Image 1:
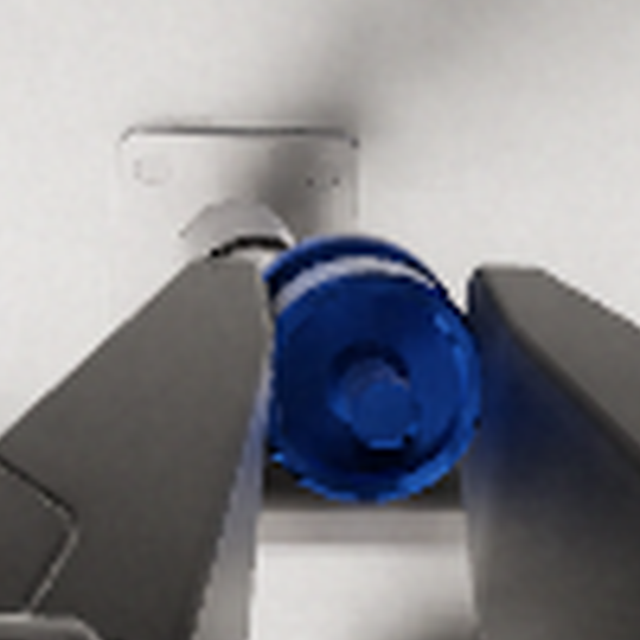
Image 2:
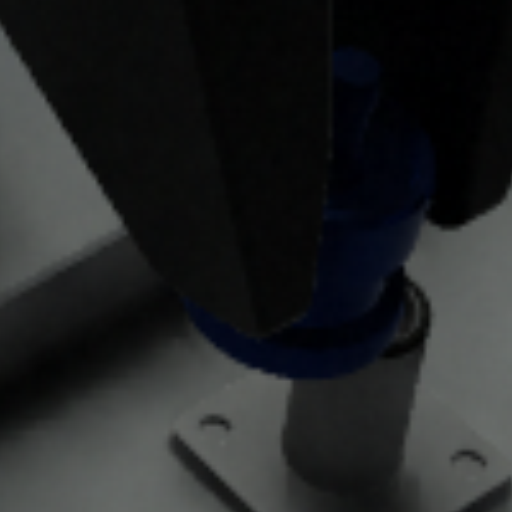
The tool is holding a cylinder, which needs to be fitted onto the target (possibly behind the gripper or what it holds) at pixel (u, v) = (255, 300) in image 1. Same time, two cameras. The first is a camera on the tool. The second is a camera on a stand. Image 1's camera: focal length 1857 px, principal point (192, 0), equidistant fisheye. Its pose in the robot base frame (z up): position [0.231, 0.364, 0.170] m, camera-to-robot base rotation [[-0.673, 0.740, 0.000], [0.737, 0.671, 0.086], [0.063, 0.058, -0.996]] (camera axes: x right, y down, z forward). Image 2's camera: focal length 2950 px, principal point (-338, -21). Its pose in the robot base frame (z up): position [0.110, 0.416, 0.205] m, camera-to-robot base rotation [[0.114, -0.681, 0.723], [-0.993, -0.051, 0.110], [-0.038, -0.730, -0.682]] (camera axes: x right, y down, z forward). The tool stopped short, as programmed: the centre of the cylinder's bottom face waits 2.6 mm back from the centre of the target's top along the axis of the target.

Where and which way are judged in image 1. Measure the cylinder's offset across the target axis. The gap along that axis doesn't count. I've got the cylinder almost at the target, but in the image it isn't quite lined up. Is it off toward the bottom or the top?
bottom
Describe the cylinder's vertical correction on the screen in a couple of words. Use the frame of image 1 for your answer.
Move it up
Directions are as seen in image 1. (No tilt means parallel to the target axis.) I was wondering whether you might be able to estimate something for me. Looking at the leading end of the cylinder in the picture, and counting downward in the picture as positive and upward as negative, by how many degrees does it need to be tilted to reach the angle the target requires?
-4°
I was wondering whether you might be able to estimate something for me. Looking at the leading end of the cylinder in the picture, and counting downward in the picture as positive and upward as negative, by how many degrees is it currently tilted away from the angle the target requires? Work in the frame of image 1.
+4°
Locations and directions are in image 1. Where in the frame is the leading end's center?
(344, 343)
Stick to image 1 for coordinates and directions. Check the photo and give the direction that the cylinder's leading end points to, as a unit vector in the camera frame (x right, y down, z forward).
[-0.02, 0.01, 1.00]
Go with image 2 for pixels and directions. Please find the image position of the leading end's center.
(288, 297)
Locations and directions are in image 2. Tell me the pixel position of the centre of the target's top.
(368, 305)
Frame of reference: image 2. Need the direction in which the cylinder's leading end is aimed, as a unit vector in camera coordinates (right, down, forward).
[-0.04, 0.71, 0.70]
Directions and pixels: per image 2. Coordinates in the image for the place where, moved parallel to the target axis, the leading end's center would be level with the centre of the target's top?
(283, 322)
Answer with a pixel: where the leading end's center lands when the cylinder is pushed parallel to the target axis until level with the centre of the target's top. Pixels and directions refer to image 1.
(338, 333)
